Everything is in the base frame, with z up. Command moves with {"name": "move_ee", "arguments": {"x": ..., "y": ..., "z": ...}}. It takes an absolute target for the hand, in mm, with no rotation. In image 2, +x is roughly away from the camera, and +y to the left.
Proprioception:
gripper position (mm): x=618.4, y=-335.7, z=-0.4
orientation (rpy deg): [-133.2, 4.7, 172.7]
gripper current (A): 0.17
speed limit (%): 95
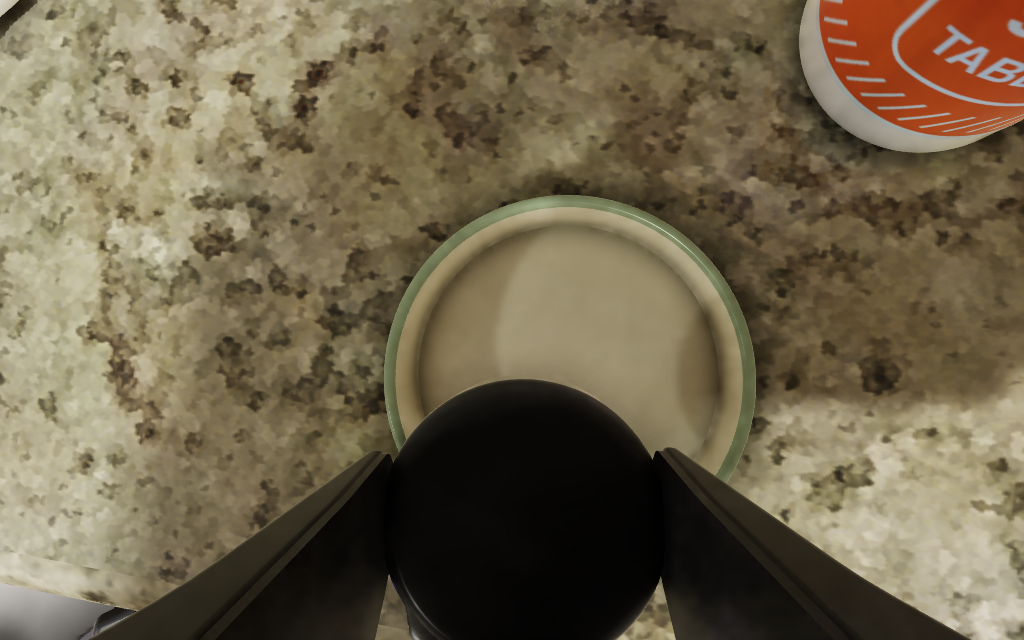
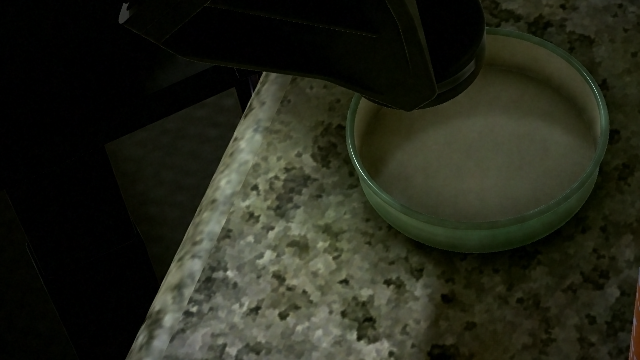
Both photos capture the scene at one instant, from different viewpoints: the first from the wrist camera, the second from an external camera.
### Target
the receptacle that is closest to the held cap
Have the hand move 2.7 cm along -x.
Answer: {"name": "move_ee", "arguments": {"x": 591.4, "y": -335.7, "z": -0.4}}

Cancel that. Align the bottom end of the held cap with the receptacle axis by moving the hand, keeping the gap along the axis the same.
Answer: {"name": "move_ee", "arguments": {"x": 609.9, "y": -352.5, "z": -0.4}}
